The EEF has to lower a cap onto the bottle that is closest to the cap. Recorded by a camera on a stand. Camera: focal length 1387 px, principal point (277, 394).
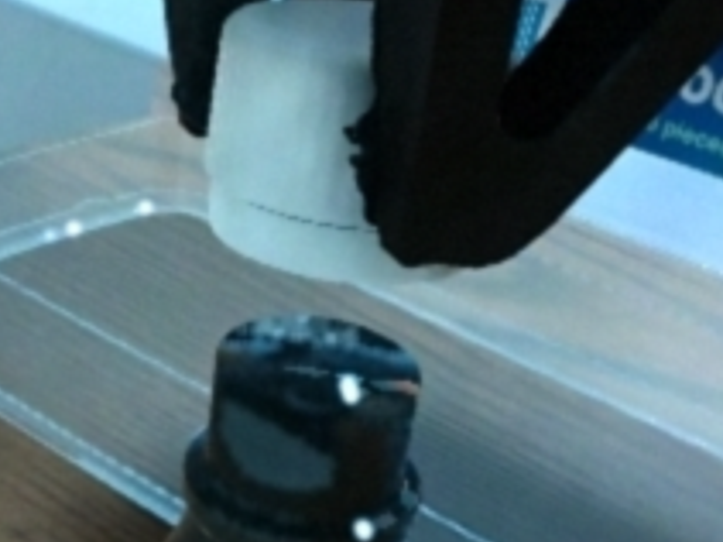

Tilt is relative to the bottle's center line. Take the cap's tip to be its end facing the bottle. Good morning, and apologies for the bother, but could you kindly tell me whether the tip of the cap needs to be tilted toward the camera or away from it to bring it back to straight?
Away

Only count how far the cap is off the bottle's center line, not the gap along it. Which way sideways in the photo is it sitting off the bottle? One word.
right

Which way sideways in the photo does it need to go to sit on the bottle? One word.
left

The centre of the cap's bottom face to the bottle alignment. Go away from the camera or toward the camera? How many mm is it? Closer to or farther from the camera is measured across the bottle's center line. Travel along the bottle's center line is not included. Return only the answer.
Away, 6 mm

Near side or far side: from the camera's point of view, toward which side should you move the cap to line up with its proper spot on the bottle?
Far side

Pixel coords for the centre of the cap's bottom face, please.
(345, 232)

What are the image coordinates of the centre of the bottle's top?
(318, 364)

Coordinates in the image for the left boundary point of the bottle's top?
(214, 349)

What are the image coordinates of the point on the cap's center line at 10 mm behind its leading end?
(358, 139)

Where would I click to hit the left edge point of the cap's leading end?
(208, 214)

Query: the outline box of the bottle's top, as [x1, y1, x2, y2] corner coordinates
[215, 314, 421, 419]

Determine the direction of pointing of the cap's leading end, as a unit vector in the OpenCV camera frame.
[-0.10, 0.89, 0.45]

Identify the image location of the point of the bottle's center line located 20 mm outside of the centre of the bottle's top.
(341, 204)

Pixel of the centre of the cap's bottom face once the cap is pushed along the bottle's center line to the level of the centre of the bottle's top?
(322, 392)

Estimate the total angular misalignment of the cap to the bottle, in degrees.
3.8 degrees
